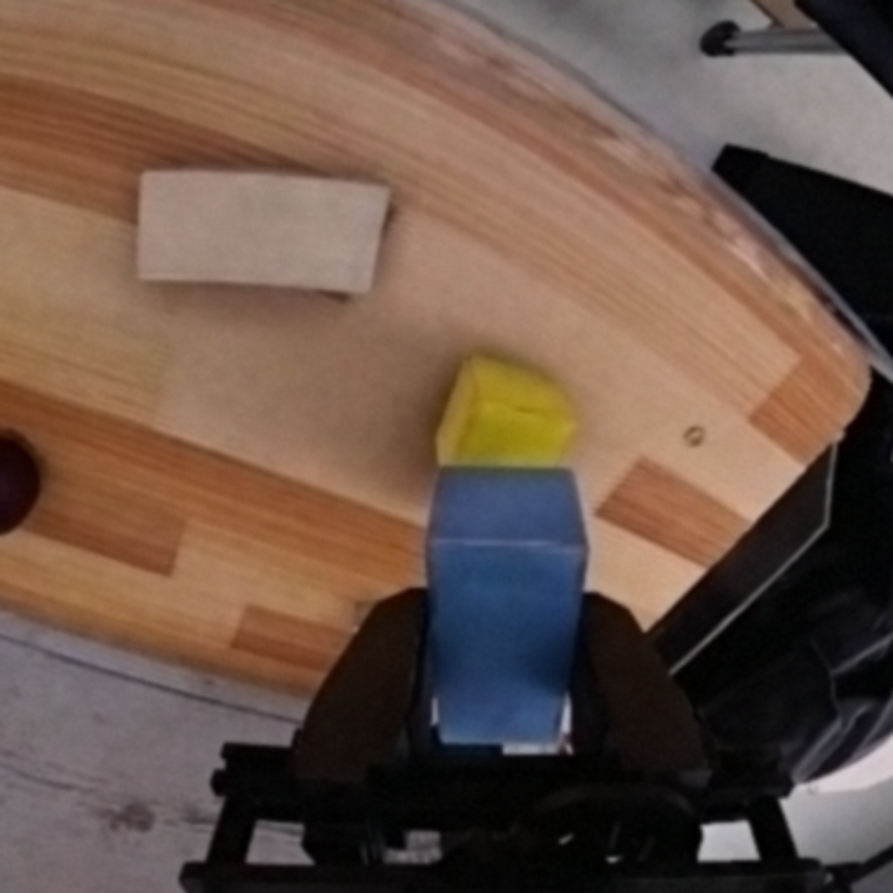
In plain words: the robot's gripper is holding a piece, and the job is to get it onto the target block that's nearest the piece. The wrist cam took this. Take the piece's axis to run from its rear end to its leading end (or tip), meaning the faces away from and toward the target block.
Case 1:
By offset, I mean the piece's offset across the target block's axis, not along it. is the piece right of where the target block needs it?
no

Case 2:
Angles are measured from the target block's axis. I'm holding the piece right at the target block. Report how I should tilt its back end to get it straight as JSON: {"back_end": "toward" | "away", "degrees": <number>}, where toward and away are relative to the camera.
{"back_end": "away", "degrees": 5.2}

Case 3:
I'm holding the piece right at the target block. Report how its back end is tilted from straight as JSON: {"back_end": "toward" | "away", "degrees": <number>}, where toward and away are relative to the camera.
{"back_end": "toward", "degrees": 5.2}

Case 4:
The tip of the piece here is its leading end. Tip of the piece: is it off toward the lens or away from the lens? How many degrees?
Away from the lens, 5.2°

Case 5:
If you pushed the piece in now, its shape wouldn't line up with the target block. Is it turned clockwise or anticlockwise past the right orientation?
It's turned anticlockwise past it.

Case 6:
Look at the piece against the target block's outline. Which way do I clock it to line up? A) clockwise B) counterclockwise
A

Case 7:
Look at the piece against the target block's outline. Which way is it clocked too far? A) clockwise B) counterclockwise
B

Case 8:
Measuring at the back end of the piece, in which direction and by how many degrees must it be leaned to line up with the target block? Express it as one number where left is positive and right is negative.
-7.2°

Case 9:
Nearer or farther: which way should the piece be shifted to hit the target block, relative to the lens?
Nearer

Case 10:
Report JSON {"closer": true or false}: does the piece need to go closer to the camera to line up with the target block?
{"closer": true}
